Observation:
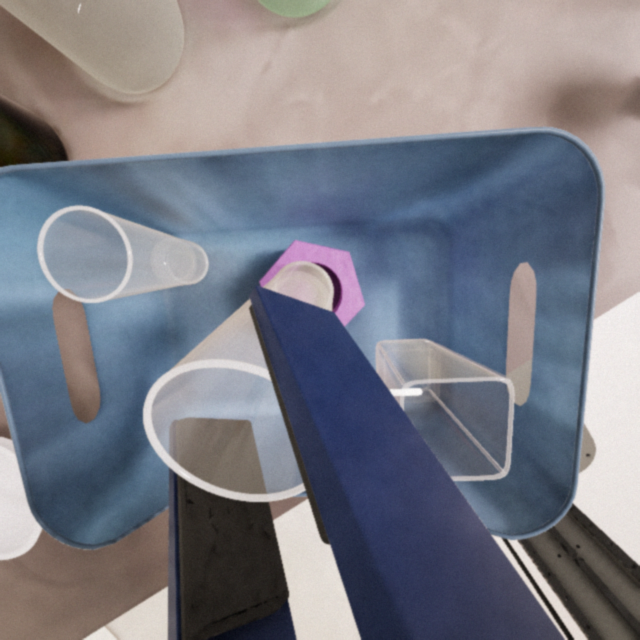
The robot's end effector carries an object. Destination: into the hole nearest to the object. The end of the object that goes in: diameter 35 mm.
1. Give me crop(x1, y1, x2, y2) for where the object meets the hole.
crop(150, 100, 500, 450)
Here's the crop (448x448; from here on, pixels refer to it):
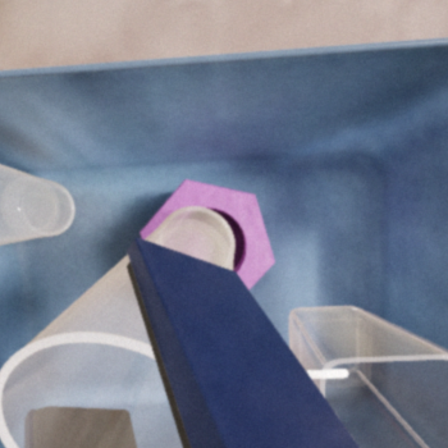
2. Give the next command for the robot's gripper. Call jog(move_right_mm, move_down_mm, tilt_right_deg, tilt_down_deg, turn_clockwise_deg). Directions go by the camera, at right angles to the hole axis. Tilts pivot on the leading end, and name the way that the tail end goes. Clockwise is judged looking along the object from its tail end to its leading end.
jog(4.4, 2.1, 5, -16, 0)
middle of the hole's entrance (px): [207, 247]
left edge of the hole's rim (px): [168, 247]
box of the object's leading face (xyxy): [158, 205, 235, 278]
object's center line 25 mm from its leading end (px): [186, 266]
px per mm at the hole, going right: 2.2
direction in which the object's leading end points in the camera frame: [0.11, -0.43, 0.89]
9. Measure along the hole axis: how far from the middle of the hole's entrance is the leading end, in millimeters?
Unclear when looking along the axis: roughly 0 to 18 mm. A side view would settle it.
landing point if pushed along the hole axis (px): [197, 242]
